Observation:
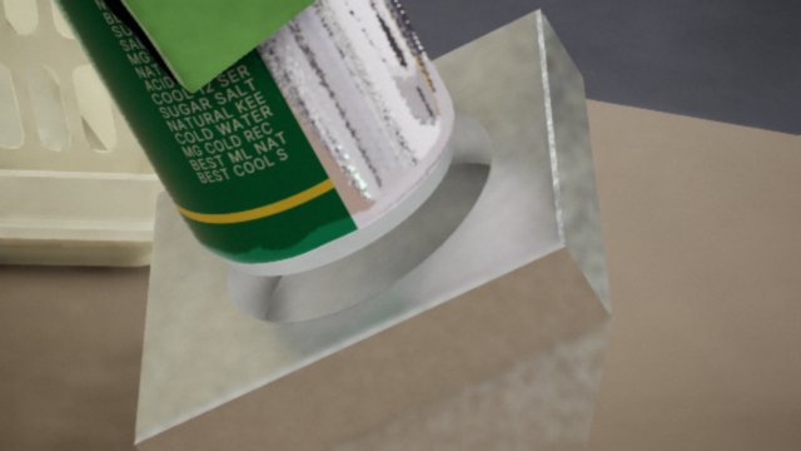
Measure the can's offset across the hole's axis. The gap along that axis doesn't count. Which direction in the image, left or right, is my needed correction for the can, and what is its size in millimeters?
Right, 1 mm
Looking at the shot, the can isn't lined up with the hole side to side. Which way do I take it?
Right
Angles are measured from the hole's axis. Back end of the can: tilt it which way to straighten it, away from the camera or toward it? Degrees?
Toward the camera, 2°
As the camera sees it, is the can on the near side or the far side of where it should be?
the far side
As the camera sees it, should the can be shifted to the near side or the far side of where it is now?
the near side
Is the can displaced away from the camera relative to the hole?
Yes
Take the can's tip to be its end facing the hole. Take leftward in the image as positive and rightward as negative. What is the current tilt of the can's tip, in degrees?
4°
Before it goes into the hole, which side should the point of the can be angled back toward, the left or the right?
It should be angled back toward the right.
